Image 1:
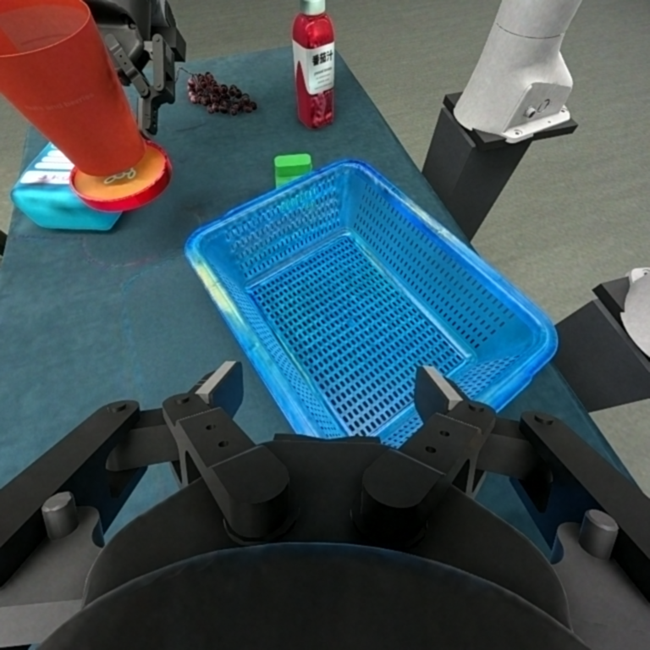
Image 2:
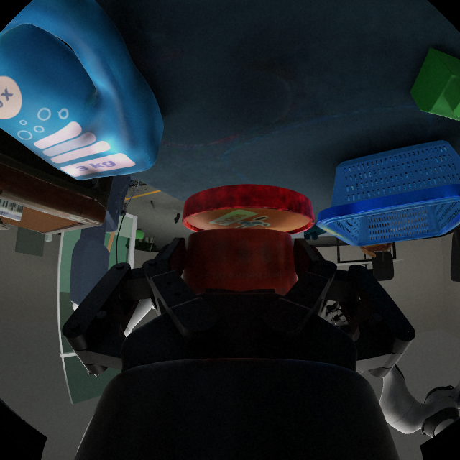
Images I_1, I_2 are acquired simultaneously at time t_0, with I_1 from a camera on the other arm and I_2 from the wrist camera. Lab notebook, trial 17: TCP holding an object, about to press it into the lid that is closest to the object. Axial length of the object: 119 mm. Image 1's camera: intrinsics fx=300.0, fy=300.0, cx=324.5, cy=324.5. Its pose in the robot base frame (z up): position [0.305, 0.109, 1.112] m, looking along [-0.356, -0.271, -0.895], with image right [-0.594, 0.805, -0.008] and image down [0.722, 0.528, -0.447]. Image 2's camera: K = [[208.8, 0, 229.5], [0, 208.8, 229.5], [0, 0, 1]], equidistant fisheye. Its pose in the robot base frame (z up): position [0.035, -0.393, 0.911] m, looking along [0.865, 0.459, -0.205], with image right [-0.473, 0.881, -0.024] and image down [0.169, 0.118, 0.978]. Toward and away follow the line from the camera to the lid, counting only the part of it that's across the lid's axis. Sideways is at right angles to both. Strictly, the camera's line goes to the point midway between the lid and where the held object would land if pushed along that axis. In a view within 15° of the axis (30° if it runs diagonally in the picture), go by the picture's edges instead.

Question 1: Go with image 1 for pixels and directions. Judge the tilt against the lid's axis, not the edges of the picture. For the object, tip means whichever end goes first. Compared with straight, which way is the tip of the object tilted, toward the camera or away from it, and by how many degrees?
Away from the camera, 2°
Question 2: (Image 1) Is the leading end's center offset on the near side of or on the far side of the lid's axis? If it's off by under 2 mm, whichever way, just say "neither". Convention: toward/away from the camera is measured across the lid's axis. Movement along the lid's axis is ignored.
far side
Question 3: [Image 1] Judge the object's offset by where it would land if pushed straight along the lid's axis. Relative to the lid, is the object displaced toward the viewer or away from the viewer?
Away from the viewer
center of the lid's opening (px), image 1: (118, 167)
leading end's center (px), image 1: (111, 153)
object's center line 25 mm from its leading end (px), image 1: (97, 132)
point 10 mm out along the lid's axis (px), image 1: (113, 160)
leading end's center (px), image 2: (239, 236)
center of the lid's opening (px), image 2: (248, 227)
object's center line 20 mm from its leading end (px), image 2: (239, 261)
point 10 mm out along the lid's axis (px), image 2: (248, 238)
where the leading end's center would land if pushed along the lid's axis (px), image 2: (240, 224)
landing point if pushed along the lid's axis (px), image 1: (117, 161)
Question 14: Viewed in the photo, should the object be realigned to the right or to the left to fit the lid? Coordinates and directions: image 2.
Right
